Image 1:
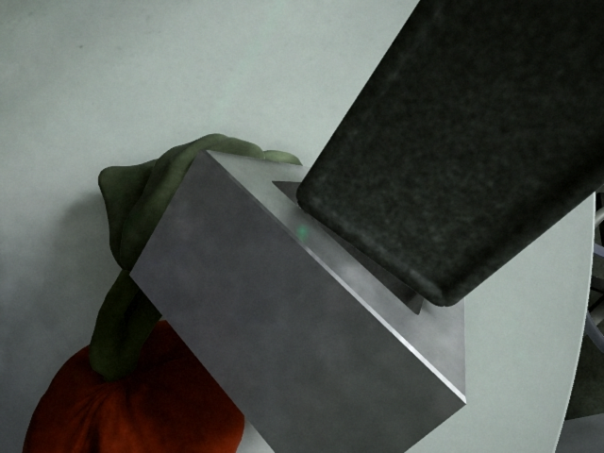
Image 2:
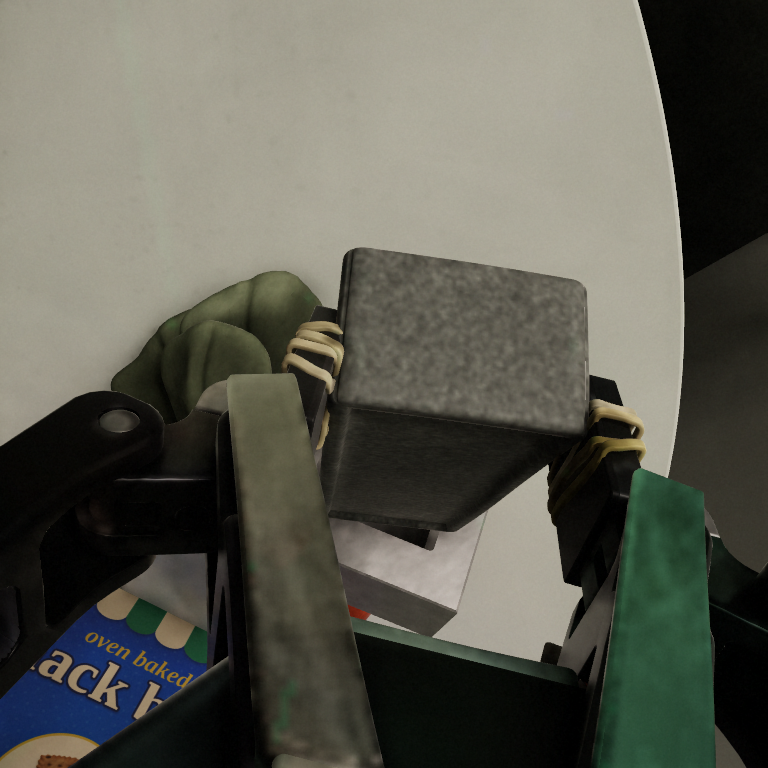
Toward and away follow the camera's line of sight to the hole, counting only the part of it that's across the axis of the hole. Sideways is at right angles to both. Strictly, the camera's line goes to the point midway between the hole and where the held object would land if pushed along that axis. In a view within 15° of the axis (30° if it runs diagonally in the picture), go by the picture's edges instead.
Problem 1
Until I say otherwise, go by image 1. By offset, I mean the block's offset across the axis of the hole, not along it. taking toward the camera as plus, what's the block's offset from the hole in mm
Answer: +0.7 mm
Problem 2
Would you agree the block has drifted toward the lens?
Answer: Yes
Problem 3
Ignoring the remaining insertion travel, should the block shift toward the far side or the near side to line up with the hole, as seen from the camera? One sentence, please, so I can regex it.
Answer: It should shift toward the far side.
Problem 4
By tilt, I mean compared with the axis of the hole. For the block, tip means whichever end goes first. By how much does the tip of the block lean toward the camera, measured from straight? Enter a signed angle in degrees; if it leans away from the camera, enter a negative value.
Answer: -10°
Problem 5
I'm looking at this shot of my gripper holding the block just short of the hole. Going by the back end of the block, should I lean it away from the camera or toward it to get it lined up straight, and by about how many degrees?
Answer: Away from the camera, 10°
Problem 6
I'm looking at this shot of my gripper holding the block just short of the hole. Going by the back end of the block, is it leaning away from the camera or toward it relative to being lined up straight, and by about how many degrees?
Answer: Toward the camera, 10°
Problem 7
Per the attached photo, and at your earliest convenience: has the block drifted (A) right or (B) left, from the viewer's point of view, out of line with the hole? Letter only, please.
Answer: A
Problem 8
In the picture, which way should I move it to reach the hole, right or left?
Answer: left
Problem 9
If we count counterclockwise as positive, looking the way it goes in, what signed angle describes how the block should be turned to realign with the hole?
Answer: -15°
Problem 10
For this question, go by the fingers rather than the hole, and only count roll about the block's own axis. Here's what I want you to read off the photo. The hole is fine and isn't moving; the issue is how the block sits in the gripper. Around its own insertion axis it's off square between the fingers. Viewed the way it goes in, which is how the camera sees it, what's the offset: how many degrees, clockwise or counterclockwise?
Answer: 7 degrees counterclockwise
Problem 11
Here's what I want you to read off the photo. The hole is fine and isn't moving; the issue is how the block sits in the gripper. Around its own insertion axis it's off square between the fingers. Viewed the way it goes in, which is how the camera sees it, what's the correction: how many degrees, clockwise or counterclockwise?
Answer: 7 degrees clockwise
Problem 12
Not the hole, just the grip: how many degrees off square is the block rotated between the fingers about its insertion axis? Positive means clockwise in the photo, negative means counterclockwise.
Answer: -7°
